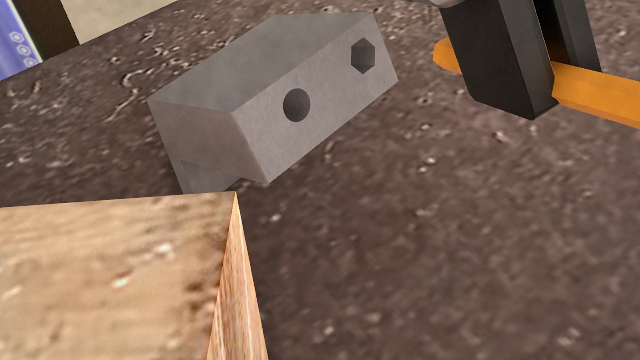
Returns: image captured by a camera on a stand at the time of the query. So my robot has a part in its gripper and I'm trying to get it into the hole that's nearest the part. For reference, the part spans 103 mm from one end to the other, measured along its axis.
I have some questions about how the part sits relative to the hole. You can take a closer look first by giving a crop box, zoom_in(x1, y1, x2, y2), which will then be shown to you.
zoom_in(320, 0, 510, 190)
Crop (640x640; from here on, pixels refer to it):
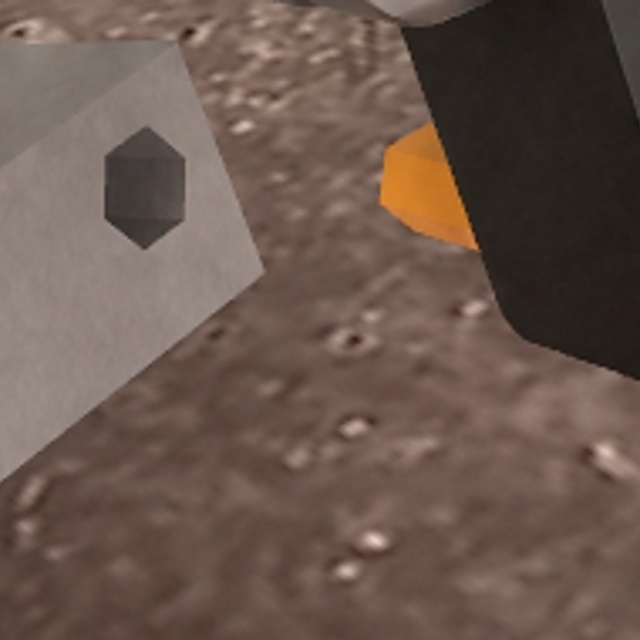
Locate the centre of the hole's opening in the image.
[145, 188]
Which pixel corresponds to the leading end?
[422, 177]
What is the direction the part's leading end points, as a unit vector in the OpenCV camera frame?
[-0.40, -0.30, 0.87]
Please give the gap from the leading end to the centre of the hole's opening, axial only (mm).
32.7
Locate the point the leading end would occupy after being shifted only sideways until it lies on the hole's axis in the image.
[440, 199]
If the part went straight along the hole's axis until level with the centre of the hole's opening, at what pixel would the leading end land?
[127, 168]
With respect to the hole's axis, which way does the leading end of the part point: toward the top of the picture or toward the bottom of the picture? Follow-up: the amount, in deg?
7.5° up
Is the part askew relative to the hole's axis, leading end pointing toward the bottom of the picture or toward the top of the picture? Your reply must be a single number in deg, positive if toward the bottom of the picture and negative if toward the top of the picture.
-7.5
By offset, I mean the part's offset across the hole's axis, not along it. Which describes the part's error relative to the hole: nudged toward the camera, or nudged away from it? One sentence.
It's nudged toward the camera.
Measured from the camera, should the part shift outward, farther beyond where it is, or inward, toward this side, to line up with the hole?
Outward
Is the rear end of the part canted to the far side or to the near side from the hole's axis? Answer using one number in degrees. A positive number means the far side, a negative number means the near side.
-13.6
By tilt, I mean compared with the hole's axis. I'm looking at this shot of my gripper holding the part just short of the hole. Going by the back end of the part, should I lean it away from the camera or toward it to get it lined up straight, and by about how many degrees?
Away from the camera, 13.6°
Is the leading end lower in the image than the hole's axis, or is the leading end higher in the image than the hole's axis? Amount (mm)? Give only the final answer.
1.5 mm higher
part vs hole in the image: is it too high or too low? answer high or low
high
